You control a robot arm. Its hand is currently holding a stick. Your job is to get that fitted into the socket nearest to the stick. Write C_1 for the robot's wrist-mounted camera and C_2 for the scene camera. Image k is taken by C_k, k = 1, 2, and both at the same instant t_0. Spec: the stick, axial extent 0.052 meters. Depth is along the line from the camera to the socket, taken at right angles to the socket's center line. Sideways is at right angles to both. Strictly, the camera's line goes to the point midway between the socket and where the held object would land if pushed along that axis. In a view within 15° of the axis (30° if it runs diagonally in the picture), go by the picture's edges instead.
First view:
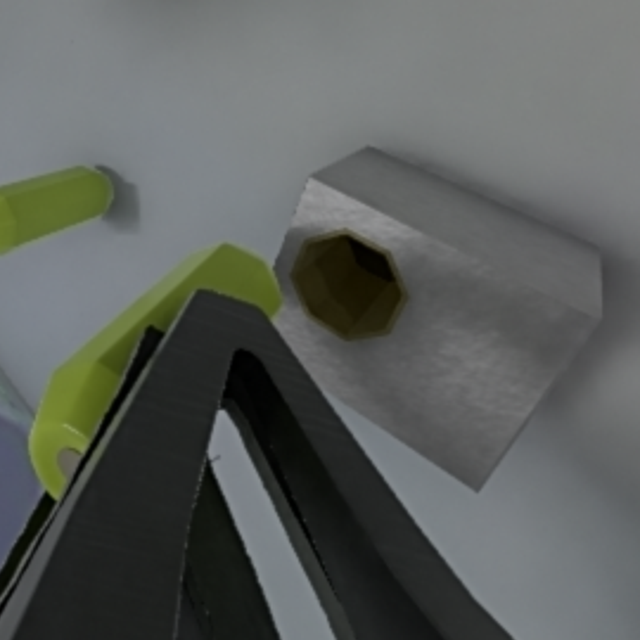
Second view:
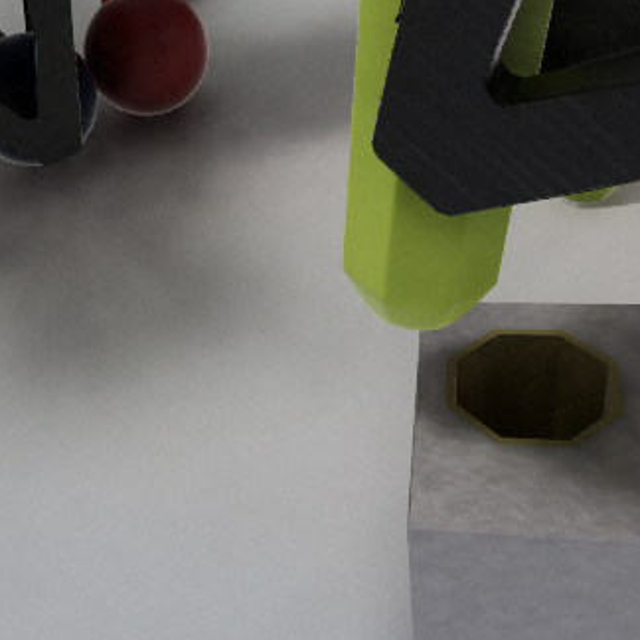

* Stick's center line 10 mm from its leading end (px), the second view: (422, 236)
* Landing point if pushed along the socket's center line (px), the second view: (417, 385)

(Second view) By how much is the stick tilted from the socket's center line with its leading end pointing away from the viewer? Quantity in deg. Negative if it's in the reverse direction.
2
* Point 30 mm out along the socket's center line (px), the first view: (280, 352)
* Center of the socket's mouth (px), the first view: (345, 285)
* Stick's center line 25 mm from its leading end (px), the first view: (182, 346)

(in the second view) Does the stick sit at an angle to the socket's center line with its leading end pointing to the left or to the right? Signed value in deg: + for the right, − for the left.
-7
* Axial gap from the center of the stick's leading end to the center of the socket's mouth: 1.55 cm
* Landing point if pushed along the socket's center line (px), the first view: (279, 252)
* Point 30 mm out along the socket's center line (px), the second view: (541, 197)
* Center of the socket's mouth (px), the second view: (531, 383)
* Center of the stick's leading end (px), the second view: (414, 297)
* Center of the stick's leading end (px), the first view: (243, 277)

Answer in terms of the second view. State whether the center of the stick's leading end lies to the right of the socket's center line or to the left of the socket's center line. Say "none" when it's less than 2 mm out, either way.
Left

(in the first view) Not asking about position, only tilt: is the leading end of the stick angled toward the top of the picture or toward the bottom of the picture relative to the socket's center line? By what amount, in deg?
8° up
